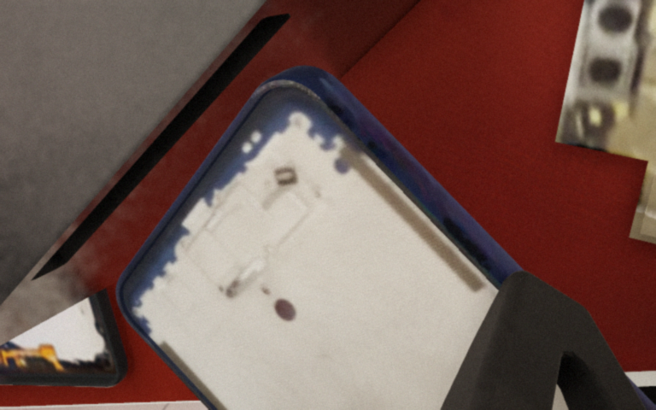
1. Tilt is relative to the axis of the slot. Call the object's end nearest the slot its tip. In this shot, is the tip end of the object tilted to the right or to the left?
It's tilted to the left.
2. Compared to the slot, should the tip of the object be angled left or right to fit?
Right.
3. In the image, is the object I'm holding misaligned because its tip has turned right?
No
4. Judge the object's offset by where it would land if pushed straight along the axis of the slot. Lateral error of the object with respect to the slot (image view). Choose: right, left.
Right
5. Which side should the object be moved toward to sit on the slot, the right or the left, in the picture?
left
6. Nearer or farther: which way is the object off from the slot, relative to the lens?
Farther
